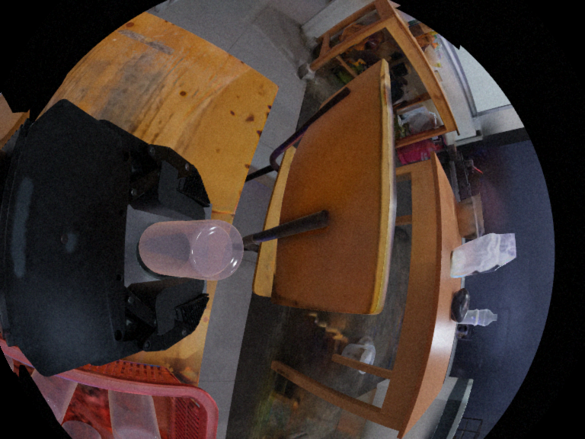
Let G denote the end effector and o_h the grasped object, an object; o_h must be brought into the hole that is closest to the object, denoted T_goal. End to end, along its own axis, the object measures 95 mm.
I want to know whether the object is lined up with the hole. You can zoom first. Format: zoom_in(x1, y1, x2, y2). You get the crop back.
zoom_in(110, 200, 240, 330)
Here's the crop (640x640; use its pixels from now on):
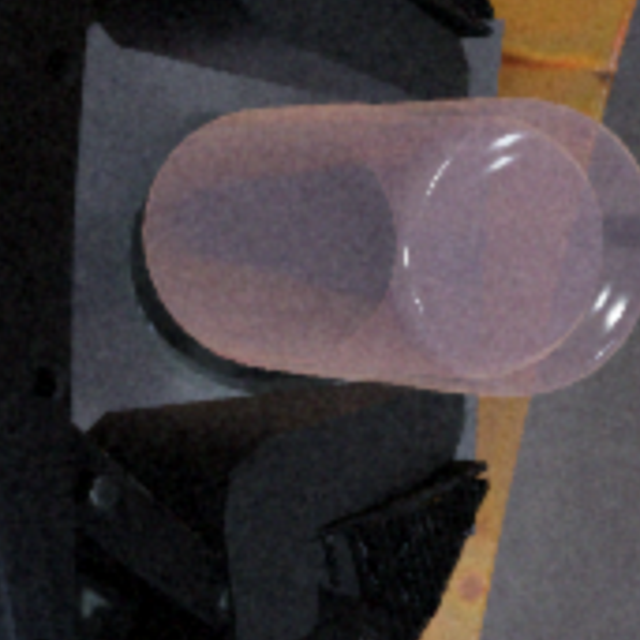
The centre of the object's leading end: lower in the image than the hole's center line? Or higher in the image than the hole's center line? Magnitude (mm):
Higher, 6.3 mm
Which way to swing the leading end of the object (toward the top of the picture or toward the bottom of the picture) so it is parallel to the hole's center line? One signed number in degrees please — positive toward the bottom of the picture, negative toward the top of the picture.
1
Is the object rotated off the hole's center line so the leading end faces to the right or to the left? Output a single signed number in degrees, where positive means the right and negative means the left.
-19
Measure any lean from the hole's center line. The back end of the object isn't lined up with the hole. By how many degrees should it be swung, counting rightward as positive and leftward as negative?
-19°
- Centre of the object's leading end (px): (279, 238)
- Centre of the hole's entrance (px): (272, 265)
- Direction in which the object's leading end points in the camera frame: [-0.86, 0.07, 0.51]
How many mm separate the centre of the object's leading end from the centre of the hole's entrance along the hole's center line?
Hard to tell from nearly end-on: roughly 6 to 33 mm. A look from the side would settle it.
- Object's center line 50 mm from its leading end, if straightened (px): (312, 239)
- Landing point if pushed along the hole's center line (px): (272, 238)
